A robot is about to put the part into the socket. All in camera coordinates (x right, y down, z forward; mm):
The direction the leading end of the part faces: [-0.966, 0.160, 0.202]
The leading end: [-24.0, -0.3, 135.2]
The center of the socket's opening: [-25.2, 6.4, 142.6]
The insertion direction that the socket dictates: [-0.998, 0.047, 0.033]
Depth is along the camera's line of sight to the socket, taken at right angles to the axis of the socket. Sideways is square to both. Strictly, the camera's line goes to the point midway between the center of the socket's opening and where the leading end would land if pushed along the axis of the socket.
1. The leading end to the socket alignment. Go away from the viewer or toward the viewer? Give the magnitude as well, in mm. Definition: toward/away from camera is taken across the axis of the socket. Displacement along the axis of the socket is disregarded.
7.5 mm away
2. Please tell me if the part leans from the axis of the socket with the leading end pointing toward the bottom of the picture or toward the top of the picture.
Down
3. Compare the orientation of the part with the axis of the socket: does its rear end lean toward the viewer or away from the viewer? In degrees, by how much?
9.9 degrees toward
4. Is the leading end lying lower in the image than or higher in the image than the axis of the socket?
Higher
